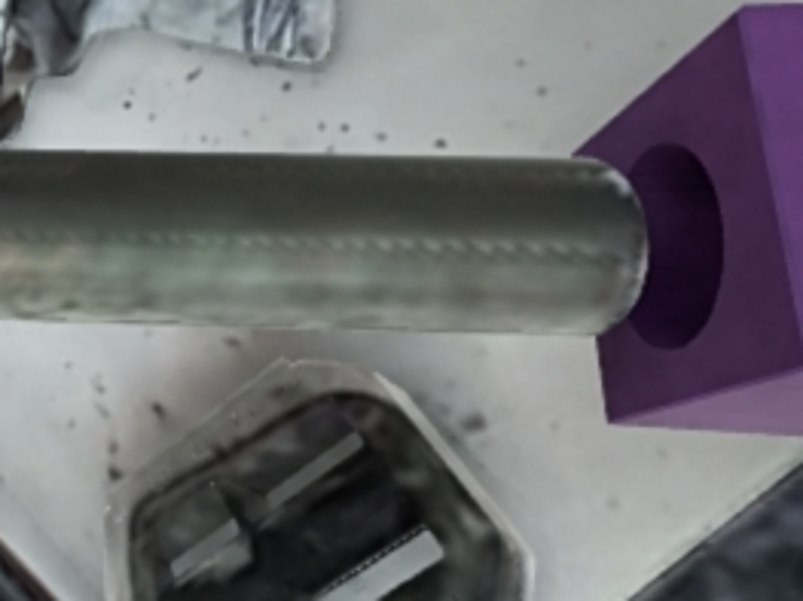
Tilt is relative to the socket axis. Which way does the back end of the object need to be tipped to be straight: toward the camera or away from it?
The back end needs to be tipped away from the camera.
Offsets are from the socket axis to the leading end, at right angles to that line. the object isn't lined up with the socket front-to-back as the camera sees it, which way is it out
forward, toward the camera
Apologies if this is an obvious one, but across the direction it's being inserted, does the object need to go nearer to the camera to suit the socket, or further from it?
further
